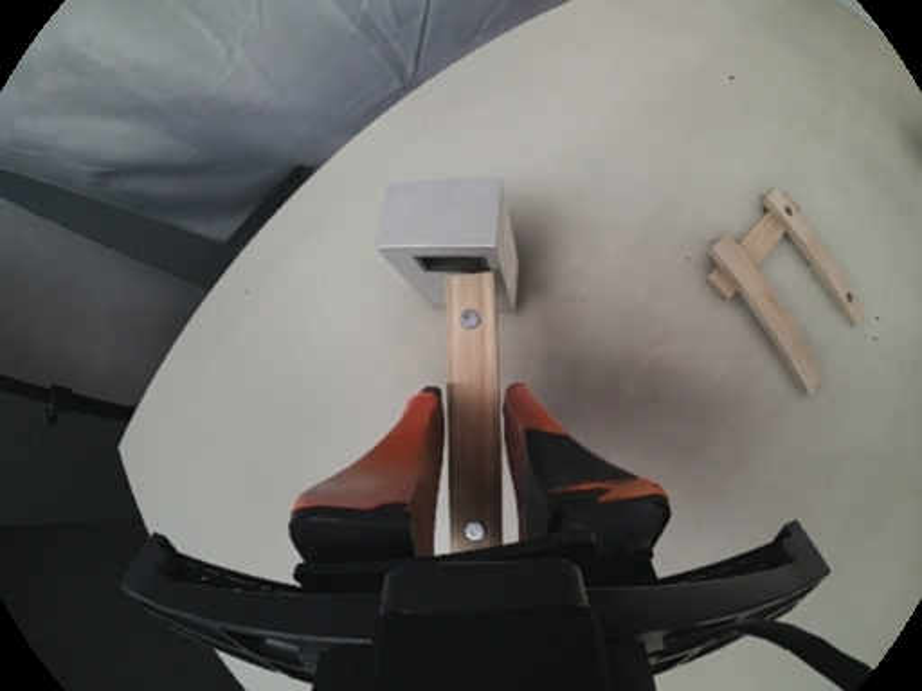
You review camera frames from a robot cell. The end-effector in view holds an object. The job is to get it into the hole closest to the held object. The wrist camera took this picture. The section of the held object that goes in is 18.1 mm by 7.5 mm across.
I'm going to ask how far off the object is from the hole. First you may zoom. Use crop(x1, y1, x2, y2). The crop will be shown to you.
crop(330, 190, 590, 450)
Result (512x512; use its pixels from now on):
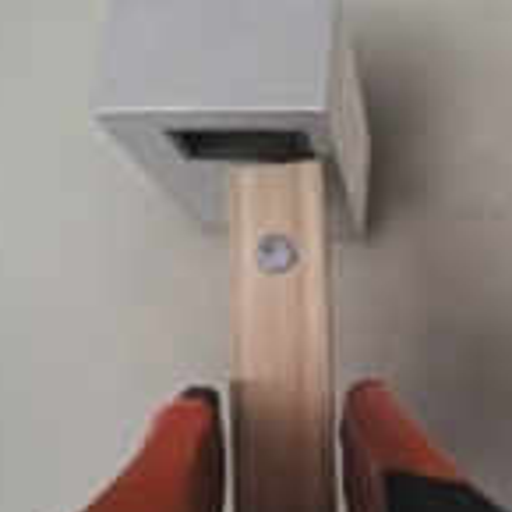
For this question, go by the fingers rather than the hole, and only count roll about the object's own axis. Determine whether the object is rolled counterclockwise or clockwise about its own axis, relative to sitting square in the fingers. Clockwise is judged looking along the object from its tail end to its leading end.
counterclockwise
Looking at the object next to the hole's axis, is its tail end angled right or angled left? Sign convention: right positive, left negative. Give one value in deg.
7.9
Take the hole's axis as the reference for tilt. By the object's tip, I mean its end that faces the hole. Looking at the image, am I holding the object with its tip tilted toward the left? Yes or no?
Yes
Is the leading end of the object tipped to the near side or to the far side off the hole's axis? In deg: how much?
far side, 2.0 deg
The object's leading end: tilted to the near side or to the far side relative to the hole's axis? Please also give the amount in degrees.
far side, 2.0 deg
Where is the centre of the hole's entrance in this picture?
(241, 146)
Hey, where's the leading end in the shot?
(276, 170)
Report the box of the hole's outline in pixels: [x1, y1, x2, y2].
[176, 132, 304, 160]
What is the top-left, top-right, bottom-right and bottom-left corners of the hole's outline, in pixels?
(176, 132), (293, 132), (304, 160), (195, 158)
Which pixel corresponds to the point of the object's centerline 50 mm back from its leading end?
(284, 433)
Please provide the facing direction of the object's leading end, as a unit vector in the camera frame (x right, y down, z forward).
[-0.02, -0.98, 0.21]
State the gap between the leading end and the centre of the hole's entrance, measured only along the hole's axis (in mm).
6.2 mm
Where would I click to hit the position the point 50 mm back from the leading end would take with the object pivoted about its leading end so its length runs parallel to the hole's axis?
(246, 432)
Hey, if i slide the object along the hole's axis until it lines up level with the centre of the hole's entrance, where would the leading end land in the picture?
(280, 142)
